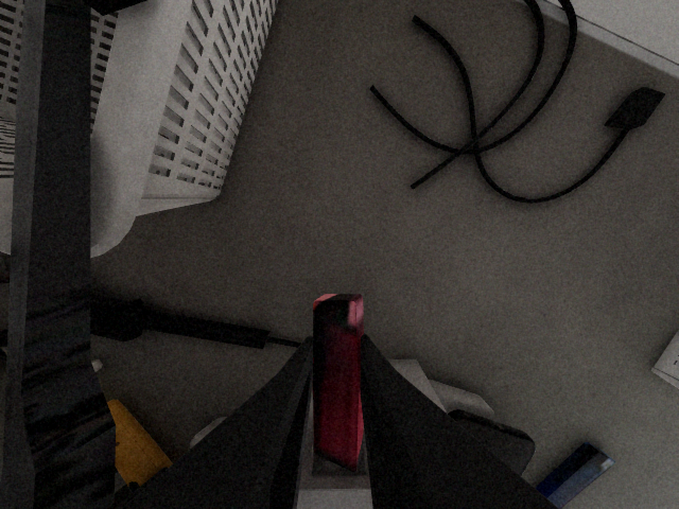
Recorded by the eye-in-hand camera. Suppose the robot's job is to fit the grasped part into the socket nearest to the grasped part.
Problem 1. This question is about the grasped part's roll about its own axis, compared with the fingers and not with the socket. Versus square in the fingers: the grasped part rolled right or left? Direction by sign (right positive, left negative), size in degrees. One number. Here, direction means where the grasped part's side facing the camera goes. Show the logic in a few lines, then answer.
Across its leading end, its midline runs from [318, 446] to [359, 464]
Square in the fingers, that would run from [315, 455] to [360, 454]
So it's rolled about 24° left
Answer: -24

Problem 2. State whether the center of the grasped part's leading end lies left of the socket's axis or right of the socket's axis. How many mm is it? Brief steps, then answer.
Leading end at [338, 454], socket at [338, 458]
Gap along the axis ≈ 4.6 mm
Pushed straight in, it lands at [338, 462]
Its miss has a component of 0.2 px left
Scale that way ≈ 1.98 px/mm
Offset = 0.2 / 1.98 = 0.1 mm
Answer: left, 0.1 mm

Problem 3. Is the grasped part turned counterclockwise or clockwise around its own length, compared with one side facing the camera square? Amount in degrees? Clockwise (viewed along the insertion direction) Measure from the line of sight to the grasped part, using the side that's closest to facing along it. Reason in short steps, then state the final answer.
Across its leading end, its midline runs from [318, 446] to [359, 464]
Square to the camera, that would run from [315, 455] to [360, 454]
So it's rolled about 25° clockwise
Answer: clockwise, 25°

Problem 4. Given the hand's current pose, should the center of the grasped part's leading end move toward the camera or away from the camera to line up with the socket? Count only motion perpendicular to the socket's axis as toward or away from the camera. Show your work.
Leading end at [338, 454], socket at [338, 458]
Gap along the axis ≈ 4.6 mm
Pushed straight in, it lands at [338, 462]
Its miss has a component of 4.2 px toward the camera
Scale that way ≈ 2.1 px/mm
Offset = 4.2 / 2.1 = 2.0 mm
Answer: away

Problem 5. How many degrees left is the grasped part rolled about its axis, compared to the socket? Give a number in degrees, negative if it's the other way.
24

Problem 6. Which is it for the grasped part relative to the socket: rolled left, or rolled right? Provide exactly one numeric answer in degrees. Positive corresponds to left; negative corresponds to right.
24
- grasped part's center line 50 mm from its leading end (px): [337, 361]
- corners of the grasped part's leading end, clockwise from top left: [323, 437], [362, 454], [356, 475], [313, 455]
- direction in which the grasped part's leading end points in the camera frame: [0.01, 0.99, 0.14]
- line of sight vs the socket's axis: 39°
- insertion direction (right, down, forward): [0.02, 0.99, 0.13]
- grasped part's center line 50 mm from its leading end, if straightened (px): [336, 361]
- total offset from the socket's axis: 2.0 mm
